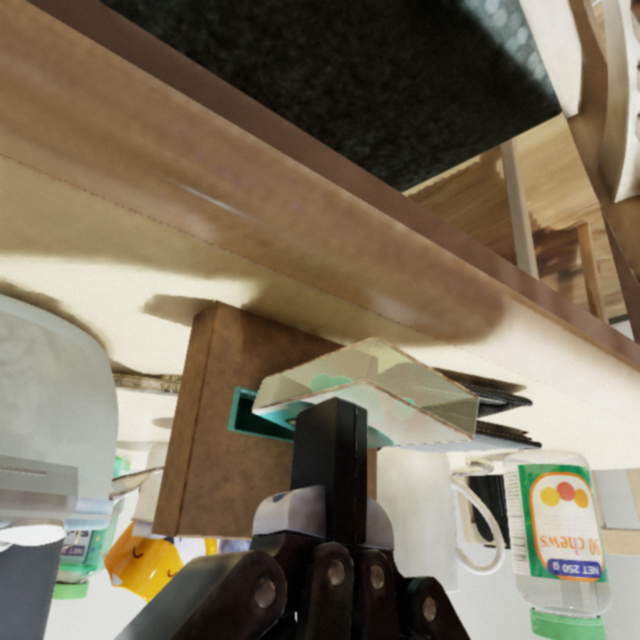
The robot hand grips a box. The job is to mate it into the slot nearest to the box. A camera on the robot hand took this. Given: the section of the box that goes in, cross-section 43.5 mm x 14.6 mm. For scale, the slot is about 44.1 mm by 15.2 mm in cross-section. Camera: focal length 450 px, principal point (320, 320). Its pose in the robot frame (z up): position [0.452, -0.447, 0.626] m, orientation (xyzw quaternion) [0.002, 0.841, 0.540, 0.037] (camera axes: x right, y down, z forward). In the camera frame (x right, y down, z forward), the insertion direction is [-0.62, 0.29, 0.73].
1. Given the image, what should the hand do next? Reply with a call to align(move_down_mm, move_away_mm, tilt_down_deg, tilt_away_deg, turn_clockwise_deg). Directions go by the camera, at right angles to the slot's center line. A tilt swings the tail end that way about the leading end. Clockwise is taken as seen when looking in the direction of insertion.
align(0.1, -4.6, 0, 6, -12)
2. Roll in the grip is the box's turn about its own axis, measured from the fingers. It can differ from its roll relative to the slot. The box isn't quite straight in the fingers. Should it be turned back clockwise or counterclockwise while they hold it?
It should be turned back counterclockwise, 7 degrees.
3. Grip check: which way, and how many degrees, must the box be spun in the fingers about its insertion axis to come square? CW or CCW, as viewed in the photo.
CCW 7°
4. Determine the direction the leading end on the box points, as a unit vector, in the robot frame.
[0.58, 0.81, -0.04]
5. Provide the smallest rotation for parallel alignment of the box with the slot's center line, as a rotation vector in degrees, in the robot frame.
[2, -2, -5]
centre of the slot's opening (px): (285, 419)
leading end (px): (301, 415)
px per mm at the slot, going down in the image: 2.5
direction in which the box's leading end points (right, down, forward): [-0.54, 0.28, 0.79]
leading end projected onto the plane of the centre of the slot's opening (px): (293, 416)
